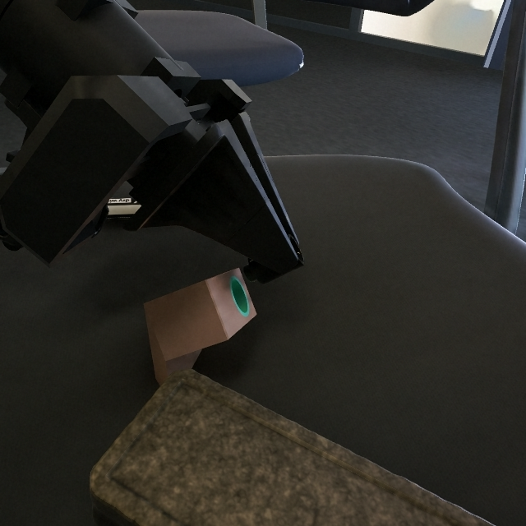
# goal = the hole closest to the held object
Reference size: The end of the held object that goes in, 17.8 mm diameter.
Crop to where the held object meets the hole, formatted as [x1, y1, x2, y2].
[210, 230, 320, 340]
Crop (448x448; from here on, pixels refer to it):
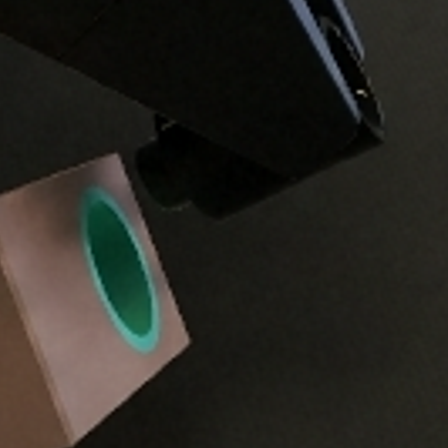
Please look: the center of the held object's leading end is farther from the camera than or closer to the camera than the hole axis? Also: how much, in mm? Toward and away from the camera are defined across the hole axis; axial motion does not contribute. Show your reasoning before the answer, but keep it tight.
Leading end at (152, 180), hole at (120, 268)
Gap along the axis ≈ 6.7 mm
Pushed straight in, it lands at (105, 197)
Its miss has a component of 10.4 px farther from the camera
Scale that way ≈ 2.41 px/mm
Offset = 10.4 / 2.41 = 4.3 mm
Final answer: 4.3 mm farther
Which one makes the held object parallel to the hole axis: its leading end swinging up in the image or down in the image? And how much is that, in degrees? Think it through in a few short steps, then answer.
Leading end at (152, 180)
20 mm back along its center line: (288, 111)
If it were straight, that would be at (295, 126)
The difference has a component of 16.8 px up in the image
At about 7.92 px/mm, that's 16.8 / 7.92 = 2.1 mm
Its rear end leans asin(2.1 / 20) = 6° that way, so its leading end points down in the image
Final answer: 6° up
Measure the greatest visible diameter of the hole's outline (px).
145
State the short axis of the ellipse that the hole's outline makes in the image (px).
45
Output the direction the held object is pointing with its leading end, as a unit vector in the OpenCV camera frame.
[-0.86, 0.44, 0.26]
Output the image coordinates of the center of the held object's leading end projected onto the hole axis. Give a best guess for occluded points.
(168, 250)
